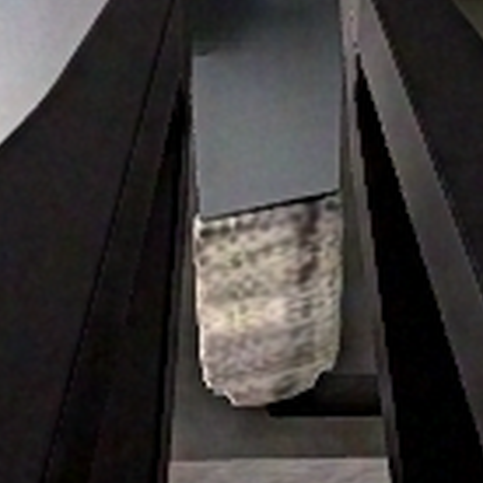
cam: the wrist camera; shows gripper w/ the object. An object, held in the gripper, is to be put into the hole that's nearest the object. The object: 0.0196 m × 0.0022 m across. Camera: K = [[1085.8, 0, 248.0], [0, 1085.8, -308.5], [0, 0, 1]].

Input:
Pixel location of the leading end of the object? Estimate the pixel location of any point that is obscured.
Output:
(272, 394)
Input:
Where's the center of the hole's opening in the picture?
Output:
(344, 394)
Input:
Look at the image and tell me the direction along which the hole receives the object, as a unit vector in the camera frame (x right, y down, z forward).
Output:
[0.04, 0.85, 0.52]
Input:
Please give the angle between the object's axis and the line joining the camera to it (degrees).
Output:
27 deg
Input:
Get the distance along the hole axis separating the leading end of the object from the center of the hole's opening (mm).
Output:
0.5 mm
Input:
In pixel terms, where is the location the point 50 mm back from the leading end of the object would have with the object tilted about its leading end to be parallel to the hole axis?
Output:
(261, 177)
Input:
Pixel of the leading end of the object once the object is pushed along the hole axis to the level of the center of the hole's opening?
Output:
(272, 396)
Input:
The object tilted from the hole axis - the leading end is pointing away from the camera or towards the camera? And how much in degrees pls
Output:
towards, 1 deg
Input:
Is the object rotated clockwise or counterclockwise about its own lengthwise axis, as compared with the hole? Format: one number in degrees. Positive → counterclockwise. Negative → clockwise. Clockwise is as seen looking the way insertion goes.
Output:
12
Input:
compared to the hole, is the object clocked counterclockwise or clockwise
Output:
counterclockwise
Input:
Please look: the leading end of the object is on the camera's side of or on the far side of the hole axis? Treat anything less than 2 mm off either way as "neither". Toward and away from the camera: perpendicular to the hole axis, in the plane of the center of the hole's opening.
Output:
neither
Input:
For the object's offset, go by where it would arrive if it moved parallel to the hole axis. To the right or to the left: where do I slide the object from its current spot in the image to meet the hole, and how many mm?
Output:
To the right, 10.2 mm
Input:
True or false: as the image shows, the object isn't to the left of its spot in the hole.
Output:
False
